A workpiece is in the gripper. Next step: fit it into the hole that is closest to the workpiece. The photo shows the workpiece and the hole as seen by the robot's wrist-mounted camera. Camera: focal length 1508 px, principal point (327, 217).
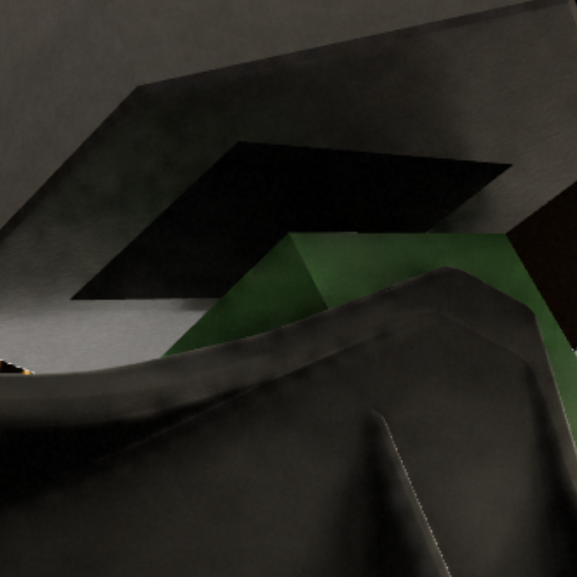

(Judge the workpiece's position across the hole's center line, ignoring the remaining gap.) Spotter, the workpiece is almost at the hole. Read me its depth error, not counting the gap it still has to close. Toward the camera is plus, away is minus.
-13.0 mm
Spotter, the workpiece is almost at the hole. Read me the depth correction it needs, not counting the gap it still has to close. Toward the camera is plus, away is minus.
+13.0 mm
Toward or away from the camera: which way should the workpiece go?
Toward the camera
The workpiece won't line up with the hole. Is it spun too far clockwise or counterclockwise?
It's spun 2° too far clockwise.
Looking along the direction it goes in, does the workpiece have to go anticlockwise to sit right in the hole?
Yes
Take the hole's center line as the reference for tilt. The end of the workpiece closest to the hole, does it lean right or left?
It leans left.
